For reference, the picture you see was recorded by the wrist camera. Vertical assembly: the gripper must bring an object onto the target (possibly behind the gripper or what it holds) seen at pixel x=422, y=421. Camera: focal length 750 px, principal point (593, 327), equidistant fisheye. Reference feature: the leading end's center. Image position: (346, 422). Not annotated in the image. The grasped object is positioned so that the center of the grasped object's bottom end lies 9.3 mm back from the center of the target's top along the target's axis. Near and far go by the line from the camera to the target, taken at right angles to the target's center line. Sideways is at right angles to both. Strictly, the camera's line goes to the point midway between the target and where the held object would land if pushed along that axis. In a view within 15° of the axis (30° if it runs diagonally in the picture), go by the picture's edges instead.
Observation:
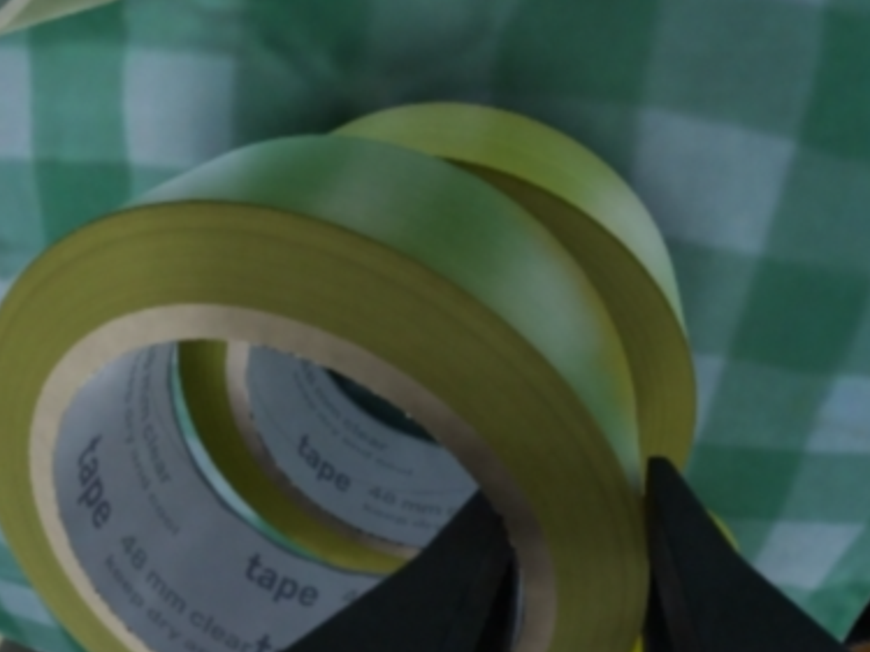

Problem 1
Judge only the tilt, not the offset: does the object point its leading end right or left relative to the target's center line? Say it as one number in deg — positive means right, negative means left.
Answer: +2.7
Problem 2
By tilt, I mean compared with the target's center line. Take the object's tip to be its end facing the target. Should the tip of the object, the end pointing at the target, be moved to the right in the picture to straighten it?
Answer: No
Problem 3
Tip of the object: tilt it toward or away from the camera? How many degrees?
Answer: Toward, 5.4°
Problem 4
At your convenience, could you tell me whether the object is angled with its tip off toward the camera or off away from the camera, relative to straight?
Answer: Away
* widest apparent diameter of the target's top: 533 px
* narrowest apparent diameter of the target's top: 425 px
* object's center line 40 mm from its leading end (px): (274, 560)
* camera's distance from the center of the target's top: 15.3 cm
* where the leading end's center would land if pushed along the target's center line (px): (358, 394)
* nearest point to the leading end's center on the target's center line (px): (413, 450)
